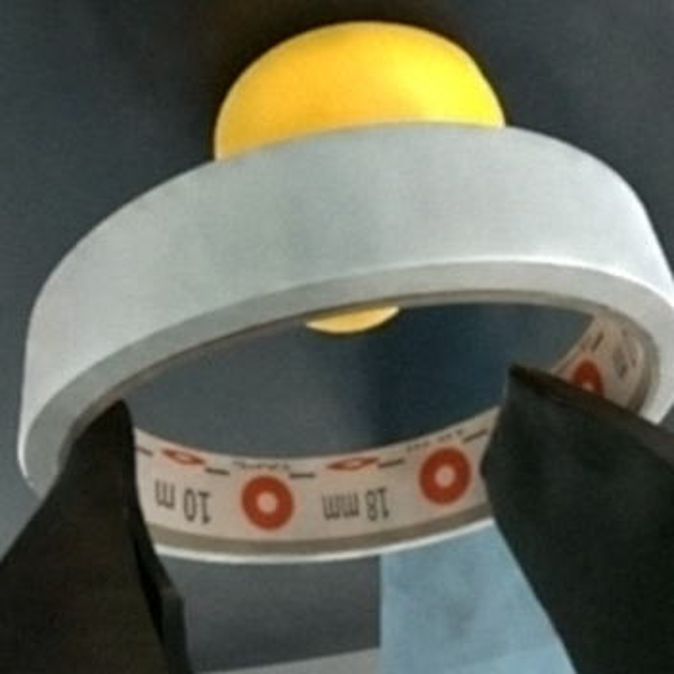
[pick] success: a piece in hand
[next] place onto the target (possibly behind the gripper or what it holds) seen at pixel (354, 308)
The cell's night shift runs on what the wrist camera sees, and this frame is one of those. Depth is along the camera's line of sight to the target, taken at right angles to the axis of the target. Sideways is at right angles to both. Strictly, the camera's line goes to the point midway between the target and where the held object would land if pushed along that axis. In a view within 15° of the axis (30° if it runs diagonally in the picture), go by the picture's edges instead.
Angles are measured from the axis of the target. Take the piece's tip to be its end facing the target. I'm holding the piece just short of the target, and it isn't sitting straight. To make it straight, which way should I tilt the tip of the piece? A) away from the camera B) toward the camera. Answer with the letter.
A
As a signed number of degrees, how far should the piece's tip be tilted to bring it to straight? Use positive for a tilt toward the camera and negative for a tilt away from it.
-3.3°
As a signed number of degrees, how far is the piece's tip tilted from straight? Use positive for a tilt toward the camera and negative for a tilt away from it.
+3.3°
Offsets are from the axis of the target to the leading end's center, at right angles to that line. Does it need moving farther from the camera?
No.
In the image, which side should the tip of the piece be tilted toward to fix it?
Left
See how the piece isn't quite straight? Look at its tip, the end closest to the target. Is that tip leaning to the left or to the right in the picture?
Right
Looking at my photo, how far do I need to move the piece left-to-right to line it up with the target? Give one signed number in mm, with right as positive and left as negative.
+2.1 mm
